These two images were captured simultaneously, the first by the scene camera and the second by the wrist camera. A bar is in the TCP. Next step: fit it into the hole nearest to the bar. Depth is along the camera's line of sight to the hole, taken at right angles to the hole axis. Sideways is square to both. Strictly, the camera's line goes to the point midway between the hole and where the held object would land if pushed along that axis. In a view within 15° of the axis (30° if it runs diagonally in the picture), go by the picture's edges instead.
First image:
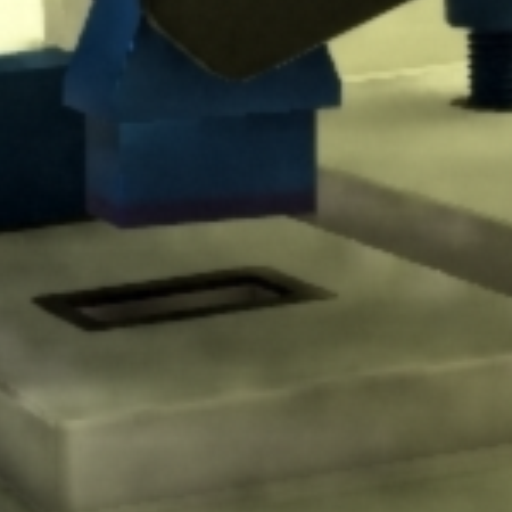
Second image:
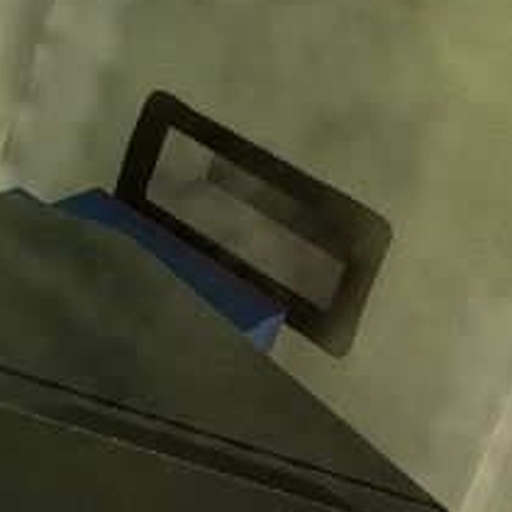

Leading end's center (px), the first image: (200, 212)
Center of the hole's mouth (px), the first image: (179, 297)
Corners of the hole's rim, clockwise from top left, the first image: (61, 300), (253, 274), (299, 293), (100, 322)
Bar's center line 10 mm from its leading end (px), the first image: (200, 100)
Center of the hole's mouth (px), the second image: (242, 217)
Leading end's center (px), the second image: (175, 280)
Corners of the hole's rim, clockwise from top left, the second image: (165, 122), (358, 236), (325, 318), (137, 199)
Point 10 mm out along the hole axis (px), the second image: (175, 240)
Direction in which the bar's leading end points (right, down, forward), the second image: [0.58, -0.08, 0.81]
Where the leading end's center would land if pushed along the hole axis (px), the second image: (232, 259)
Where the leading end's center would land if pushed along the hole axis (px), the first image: (205, 306)
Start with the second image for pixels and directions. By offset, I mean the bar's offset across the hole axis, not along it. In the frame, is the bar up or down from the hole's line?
It's down from the line in the frame.
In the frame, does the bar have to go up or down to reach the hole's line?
It has to go up in the frame.
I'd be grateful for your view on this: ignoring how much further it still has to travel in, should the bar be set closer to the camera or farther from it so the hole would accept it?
closer
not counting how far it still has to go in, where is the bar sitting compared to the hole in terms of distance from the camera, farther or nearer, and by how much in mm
farther, 2.3 mm
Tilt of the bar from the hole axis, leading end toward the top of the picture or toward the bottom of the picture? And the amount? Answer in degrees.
3° up
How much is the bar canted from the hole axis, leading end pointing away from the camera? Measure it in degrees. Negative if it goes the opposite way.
0
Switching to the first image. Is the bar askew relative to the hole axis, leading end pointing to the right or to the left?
Left
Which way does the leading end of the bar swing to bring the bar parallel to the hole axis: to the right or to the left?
Right
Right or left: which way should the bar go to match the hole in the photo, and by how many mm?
Left, 2.2 mm
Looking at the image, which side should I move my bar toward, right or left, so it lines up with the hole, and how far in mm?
Left, 2.2 mm
